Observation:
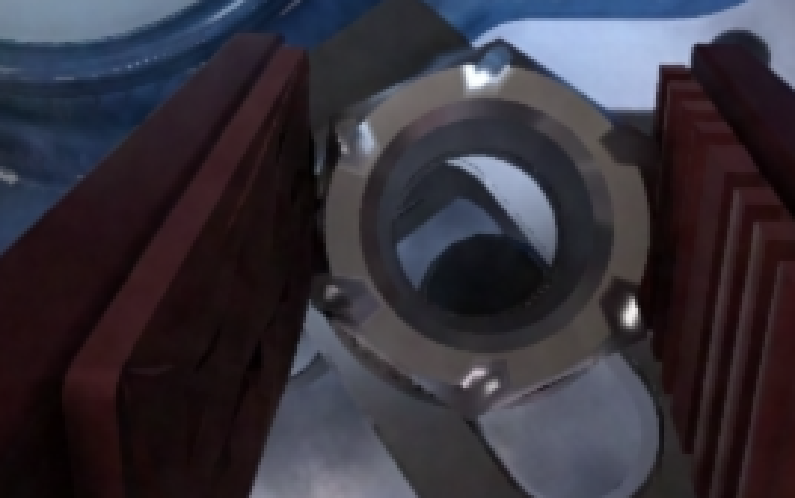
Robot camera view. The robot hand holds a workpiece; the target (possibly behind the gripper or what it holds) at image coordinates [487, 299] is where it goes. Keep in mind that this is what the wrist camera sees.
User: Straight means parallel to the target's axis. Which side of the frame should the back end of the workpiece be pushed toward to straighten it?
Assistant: Left
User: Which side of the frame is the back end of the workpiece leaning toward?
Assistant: Right
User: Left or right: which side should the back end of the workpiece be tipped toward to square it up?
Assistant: Left
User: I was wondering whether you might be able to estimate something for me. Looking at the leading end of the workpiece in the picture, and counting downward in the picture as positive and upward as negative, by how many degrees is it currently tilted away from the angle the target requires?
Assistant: -11°
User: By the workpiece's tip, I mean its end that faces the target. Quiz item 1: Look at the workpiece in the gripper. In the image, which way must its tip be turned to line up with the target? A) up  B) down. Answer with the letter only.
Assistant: B
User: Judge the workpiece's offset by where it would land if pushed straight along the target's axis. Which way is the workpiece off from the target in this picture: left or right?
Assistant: left
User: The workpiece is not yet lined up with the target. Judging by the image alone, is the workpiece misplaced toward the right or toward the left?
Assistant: Toward the left
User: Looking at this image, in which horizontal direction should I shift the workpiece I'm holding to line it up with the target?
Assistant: To the right.
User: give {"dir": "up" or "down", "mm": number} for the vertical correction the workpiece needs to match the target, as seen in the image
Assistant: {"dir": "down", "mm": 5.2}
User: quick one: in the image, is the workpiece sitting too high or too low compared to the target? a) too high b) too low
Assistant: a
